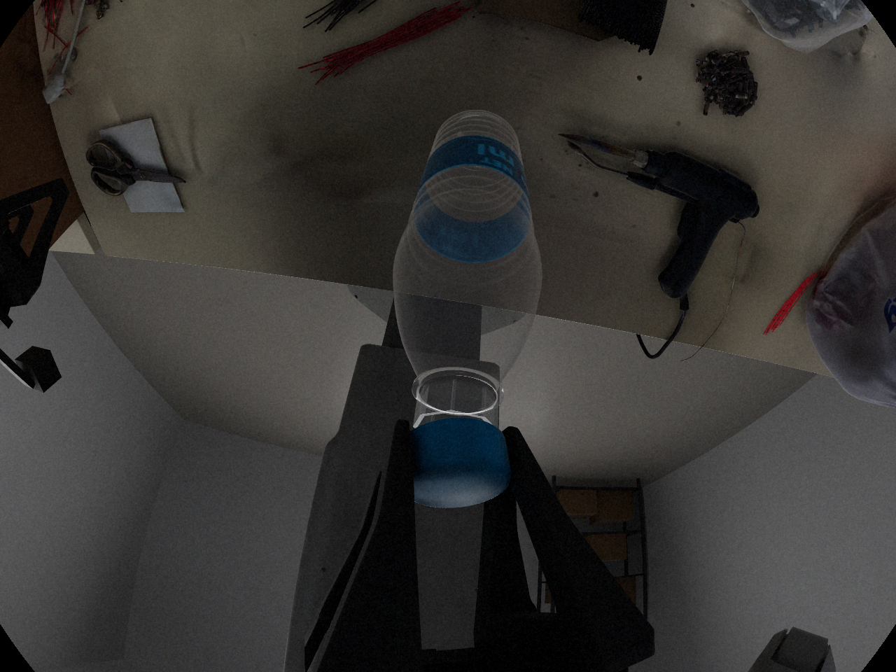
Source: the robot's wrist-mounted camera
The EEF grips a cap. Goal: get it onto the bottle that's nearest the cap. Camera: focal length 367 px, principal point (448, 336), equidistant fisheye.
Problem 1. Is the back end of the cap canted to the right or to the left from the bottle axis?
right
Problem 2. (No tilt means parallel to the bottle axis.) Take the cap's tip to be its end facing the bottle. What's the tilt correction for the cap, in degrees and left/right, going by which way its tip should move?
8.9° right
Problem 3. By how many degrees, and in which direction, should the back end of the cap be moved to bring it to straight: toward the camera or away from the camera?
11.4°, away from the camera
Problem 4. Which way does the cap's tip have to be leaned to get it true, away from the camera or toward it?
Toward
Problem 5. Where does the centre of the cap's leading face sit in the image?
(452, 447)
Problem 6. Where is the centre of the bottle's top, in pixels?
(455, 428)
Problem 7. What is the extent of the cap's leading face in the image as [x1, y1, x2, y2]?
[399, 416, 504, 472]
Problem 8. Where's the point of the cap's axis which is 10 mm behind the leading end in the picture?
(455, 476)
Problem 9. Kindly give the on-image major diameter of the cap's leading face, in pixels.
106 px
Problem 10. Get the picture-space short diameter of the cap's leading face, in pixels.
55 px
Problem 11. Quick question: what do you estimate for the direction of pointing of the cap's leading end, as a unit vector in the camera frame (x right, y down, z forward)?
[-0.07, -0.65, 0.75]
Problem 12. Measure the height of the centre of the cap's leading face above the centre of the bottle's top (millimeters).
6.8 mm
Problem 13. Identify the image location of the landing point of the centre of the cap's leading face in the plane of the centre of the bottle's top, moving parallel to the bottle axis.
(454, 427)
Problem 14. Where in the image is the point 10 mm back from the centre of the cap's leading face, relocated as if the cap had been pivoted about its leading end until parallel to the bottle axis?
(449, 478)
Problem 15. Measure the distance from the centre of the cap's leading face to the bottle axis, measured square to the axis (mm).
0.8 mm
